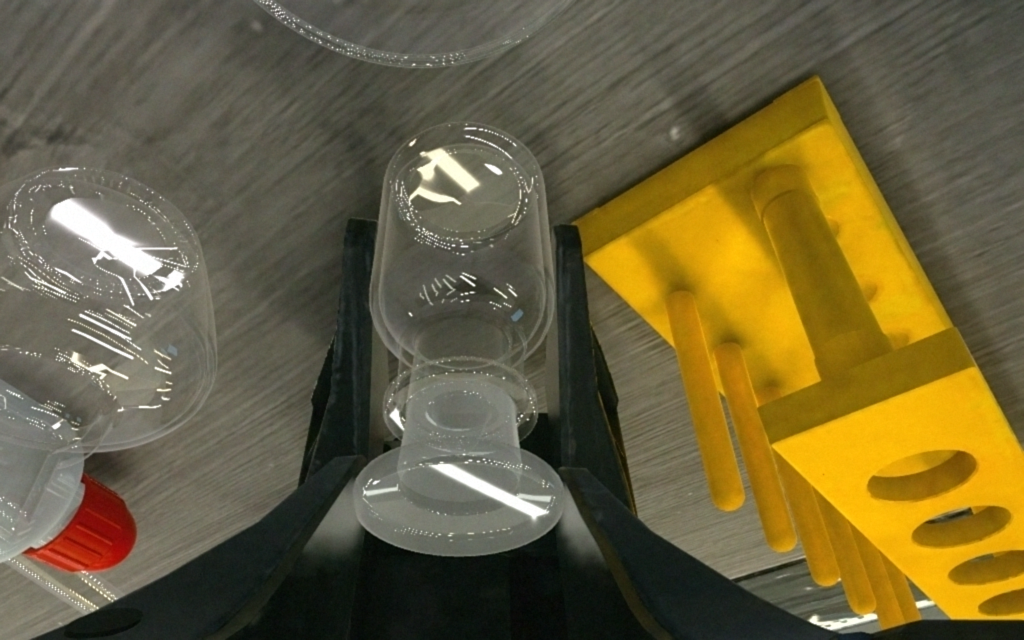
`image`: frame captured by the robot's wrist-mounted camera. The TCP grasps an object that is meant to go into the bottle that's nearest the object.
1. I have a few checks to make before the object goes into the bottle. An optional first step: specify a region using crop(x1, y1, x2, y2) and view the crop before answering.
crop(270, 260, 610, 600)
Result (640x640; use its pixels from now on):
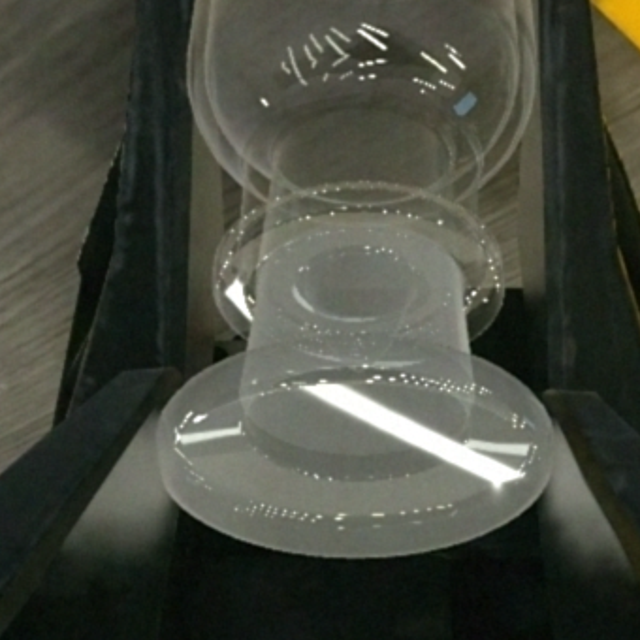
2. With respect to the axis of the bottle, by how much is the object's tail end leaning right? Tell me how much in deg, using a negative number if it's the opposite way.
-1
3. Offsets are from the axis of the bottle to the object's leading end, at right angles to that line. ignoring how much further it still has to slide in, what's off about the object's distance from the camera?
it's too close
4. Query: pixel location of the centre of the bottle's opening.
(359, 297)
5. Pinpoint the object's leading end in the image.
(360, 282)
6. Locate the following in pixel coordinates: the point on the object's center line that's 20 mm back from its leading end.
(356, 452)
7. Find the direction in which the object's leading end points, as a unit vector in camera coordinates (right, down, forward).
[-0.02, -0.74, 0.67]
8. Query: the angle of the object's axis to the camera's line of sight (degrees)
55°
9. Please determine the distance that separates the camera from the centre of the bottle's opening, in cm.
15.9 cm
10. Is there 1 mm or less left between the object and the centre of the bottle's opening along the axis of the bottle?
No
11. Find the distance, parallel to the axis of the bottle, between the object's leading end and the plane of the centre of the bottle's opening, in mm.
3.8 mm
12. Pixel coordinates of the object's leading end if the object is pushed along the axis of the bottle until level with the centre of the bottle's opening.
(361, 253)
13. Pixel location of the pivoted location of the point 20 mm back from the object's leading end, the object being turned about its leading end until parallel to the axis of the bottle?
(358, 452)
